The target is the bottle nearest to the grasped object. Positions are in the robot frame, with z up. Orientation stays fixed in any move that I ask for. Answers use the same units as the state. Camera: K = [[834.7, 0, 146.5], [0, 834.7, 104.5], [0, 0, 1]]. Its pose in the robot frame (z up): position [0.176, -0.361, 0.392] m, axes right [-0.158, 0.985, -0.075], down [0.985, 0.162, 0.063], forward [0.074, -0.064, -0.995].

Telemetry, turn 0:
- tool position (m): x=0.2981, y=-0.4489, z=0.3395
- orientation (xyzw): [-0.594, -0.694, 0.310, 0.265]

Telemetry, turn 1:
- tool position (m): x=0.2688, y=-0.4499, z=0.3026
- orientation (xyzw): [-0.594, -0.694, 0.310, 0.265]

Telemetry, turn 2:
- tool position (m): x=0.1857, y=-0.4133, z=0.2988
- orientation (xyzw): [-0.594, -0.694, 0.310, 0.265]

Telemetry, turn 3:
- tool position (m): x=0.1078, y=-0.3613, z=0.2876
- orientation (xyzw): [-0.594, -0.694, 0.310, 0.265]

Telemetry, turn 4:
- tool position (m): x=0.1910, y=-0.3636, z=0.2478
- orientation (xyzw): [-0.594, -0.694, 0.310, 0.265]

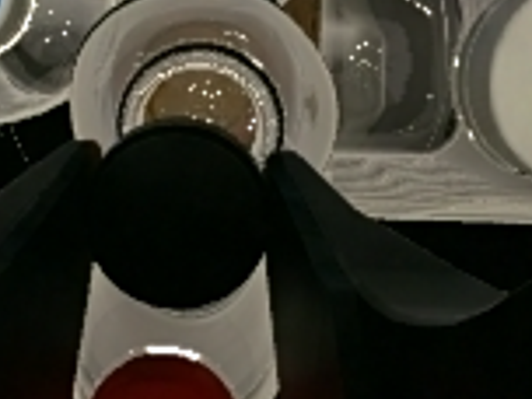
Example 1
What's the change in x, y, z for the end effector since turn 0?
x=-0.1071, y=0.0853, z=-0.0917
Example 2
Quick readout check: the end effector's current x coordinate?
0.1910
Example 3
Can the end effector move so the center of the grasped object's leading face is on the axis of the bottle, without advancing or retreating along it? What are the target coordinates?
x=0.1785, y=-0.3622, z=0.2478
